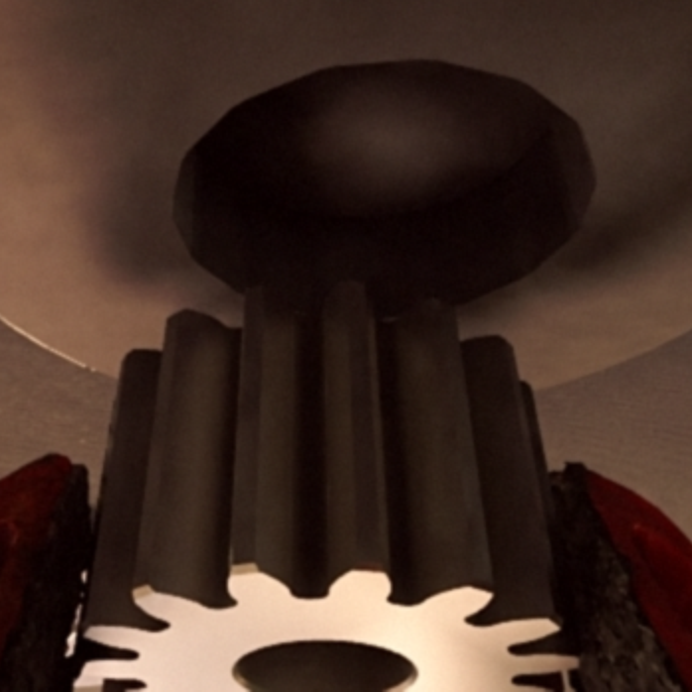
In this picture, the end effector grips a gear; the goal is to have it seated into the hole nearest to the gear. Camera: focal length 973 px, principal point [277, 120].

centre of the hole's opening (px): [381, 209]
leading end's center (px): [321, 405]
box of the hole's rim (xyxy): [174, 61, 593, 318]
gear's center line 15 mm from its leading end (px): [323, 551]
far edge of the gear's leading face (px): [333, 502]
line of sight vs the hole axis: 53 degrees
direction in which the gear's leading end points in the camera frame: [0.02, -0.68, 0.74]
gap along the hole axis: 16 mm
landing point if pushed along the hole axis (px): [314, 276]
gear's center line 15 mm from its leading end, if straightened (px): [328, 557]
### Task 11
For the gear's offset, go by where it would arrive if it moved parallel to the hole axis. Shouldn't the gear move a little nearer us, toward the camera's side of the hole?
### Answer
Yes
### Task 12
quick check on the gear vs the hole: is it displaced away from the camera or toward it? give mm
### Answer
away from the camera, 12 mm
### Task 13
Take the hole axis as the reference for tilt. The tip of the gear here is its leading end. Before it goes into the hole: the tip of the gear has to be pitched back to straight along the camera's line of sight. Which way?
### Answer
Toward the lens
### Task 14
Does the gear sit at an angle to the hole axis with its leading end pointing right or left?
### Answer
right
